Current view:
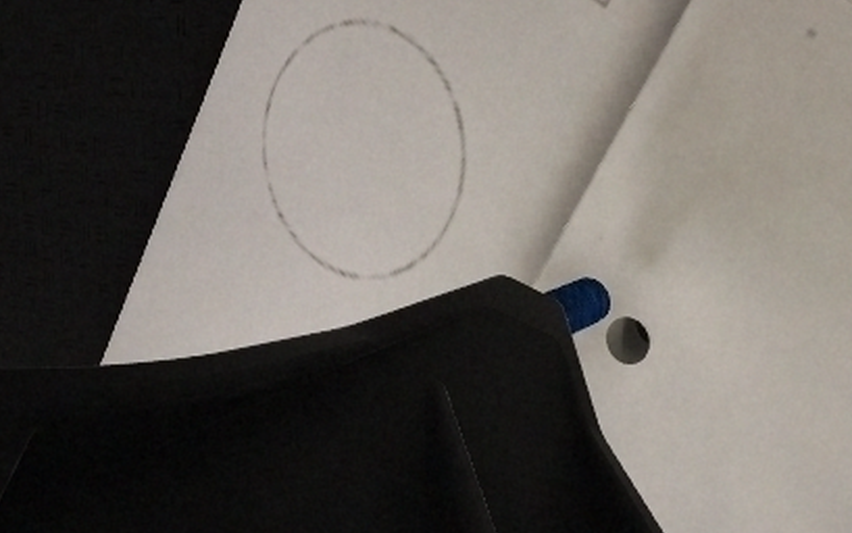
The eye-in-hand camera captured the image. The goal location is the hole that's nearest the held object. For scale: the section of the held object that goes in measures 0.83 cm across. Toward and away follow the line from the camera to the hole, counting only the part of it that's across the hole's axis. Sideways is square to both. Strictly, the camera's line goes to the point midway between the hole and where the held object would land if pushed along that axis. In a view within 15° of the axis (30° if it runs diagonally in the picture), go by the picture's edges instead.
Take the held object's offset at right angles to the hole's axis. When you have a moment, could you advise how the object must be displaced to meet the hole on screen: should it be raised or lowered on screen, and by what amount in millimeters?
Lowered, 10 mm

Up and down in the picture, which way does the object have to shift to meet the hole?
Down
